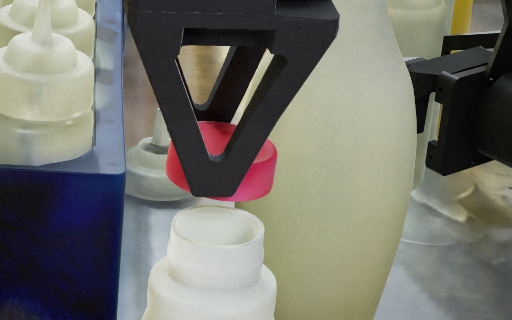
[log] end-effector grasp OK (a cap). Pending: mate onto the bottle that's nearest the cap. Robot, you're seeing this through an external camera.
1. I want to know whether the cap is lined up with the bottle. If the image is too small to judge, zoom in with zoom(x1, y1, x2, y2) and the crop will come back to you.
zoom(160, 130, 320, 290)
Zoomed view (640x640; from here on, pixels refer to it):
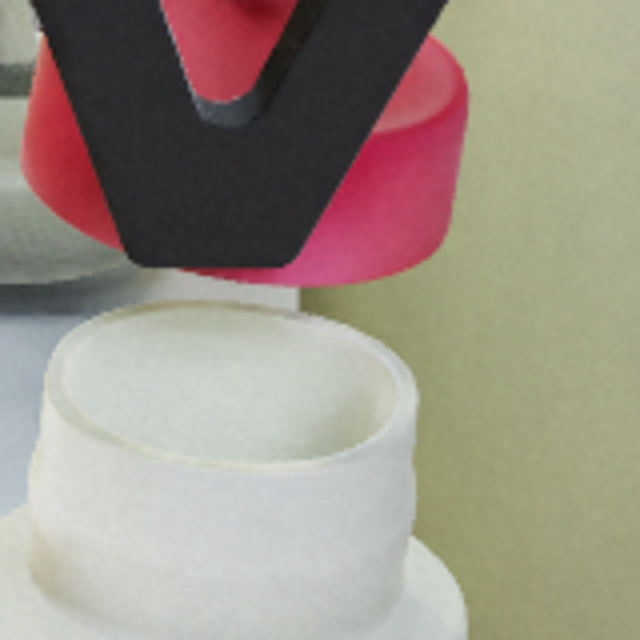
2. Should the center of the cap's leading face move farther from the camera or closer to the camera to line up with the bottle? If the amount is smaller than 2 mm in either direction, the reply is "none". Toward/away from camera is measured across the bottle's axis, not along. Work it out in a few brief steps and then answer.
Leading end at (234, 189), bottle at (232, 382)
Gap along the axis ≈ 11.8 mm
Pushed straight on, it lands at (223, 309)
Its miss has a component of 71.4 px farther from the camera
Scale that way ≈ 5.12 px/mm
Offset = 71.4 / 5.12 = 13.9 mm
=> closer
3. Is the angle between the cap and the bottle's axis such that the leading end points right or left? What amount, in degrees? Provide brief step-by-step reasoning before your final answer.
Leading end at (234, 189)
10 mm back along its center line: (252, 86)
If it were straight, that would be at (243, 86)
The difference has a component of 9.4 px right
At about 11.46 px/mm, that's 9.4 / 11.46 = 0.8 mm
Its upper end leans asin(0.8 / 10) = 5° that way, so its leading end points left
=> 5 degrees left
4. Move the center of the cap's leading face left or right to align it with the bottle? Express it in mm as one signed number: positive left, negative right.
-1.3
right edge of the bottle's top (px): (422, 398)
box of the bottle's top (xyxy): [43, 297, 420, 470]
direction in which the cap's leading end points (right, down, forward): [-0.17, 0.90, 0.40]
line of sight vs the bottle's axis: 63 degrees
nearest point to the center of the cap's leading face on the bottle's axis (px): (243, 260)
